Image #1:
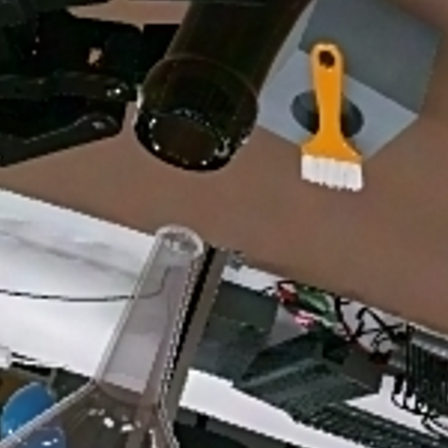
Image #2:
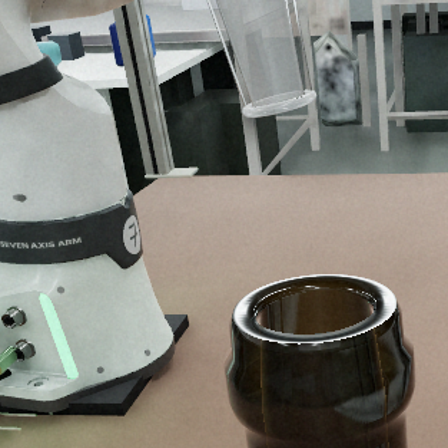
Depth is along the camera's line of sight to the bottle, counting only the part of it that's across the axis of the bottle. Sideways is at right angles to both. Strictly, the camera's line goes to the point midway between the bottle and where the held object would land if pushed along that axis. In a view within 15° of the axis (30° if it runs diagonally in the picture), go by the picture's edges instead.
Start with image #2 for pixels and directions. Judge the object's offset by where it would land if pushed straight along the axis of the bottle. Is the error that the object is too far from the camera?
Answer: Yes
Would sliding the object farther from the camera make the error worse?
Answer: Yes
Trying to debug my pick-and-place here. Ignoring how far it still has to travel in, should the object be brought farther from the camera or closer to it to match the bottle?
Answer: Closer
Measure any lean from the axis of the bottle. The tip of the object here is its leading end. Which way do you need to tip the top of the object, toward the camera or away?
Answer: toward
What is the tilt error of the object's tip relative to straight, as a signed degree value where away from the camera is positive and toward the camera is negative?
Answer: -4°
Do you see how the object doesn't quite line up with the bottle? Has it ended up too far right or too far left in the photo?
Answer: It's ended up too far left.
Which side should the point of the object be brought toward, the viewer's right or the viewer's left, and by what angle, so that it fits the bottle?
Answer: The viewer's left, 9°
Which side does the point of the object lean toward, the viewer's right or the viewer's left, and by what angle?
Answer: The viewer's right, 9°
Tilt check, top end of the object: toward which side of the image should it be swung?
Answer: Right
